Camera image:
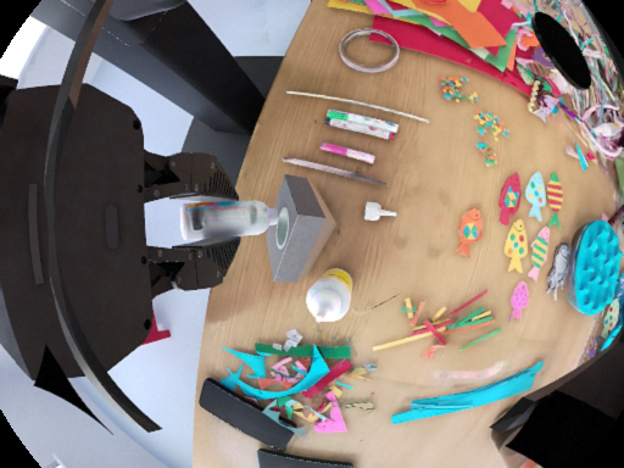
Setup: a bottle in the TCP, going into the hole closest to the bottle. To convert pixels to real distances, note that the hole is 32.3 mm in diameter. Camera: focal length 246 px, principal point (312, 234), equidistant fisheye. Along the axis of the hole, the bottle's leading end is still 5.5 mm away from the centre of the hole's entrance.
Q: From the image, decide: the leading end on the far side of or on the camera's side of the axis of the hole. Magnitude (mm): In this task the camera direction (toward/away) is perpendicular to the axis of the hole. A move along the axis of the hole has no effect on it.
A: Can't tell exactly from this view: somewhere between 4.0 mm to the camera's side and 13.0 mm to the far side. I'd look again from closer, or from another side.
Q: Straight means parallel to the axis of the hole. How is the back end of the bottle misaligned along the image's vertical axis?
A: Tilted down
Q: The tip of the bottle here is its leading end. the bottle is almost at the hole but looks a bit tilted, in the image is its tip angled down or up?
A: its tip is angled up.
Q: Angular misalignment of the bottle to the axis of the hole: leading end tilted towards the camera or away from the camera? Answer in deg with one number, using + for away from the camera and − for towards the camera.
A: 11
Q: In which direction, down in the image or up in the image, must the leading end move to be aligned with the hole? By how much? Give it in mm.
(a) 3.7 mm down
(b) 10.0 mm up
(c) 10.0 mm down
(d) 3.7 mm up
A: c
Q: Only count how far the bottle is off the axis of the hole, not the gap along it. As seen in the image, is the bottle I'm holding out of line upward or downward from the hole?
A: upward
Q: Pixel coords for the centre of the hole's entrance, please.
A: (281, 228)
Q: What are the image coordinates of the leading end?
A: (274, 216)
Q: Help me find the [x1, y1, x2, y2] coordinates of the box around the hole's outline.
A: [276, 210, 287, 245]
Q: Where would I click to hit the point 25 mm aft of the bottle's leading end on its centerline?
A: (249, 217)
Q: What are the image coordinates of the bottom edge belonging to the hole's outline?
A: (280, 245)
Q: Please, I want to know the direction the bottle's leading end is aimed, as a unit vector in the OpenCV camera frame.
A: [0.83, -0.08, 0.56]
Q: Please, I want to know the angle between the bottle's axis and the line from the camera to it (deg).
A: 64
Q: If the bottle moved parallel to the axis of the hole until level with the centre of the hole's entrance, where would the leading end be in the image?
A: (280, 217)
